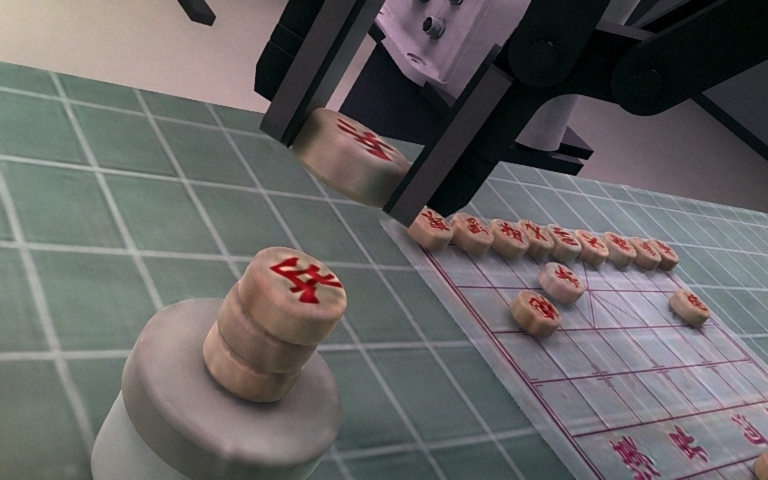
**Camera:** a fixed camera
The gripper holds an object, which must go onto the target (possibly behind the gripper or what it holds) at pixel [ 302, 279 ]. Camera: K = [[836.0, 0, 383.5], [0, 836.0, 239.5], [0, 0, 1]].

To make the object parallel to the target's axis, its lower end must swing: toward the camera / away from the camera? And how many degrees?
away, 9.4 degrees
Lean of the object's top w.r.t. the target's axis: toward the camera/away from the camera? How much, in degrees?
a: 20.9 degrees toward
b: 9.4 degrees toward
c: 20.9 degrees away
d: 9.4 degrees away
d
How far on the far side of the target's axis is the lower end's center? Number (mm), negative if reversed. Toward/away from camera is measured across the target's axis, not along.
-5
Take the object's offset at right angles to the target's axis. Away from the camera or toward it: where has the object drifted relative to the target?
Toward it
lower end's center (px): (339, 176)
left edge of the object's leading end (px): (290, 145)
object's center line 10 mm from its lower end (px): (364, 137)
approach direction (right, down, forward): [-0.49, 0.75, 0.45]
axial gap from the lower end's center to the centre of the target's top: 30 mm
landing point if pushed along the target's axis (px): (278, 277)
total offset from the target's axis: 7 mm
